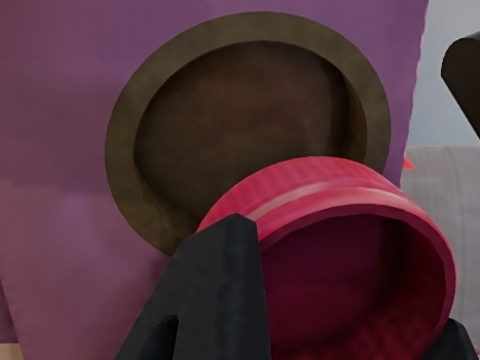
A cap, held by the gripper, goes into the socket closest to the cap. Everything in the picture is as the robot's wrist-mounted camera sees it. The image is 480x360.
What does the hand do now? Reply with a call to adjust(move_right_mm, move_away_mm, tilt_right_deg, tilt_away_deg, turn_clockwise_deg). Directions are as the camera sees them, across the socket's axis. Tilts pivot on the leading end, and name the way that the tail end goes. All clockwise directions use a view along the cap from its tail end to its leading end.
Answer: adjust(-0.1, -10.4, -4, 2, 0)
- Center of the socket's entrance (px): (254, 157)
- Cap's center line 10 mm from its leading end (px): (317, 292)
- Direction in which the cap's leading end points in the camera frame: [-0.33, -0.58, 0.75]
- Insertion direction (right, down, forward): [-0.27, -0.63, 0.73]
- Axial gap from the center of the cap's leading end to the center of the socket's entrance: 18.0 mm
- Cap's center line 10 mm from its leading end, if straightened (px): (314, 296)
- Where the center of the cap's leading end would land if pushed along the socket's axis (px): (273, 200)
